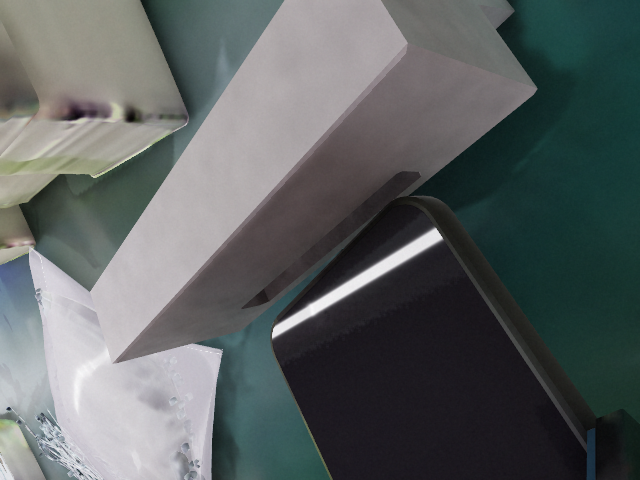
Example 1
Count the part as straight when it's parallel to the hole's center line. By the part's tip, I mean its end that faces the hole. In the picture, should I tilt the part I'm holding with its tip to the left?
No
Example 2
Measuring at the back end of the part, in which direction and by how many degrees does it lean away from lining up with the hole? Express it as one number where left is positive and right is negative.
-3°
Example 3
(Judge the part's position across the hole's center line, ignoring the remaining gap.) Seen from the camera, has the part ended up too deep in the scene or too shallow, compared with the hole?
Too shallow
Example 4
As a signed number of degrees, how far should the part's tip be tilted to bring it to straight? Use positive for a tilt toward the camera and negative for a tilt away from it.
+4°
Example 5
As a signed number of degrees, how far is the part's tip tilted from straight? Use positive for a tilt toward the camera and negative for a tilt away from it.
-4°
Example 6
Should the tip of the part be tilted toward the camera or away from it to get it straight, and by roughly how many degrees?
Toward the camera, 4°
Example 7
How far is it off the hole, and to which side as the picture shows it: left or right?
2.1 mm to the right
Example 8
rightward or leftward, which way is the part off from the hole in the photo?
rightward
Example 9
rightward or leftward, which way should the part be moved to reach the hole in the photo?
leftward
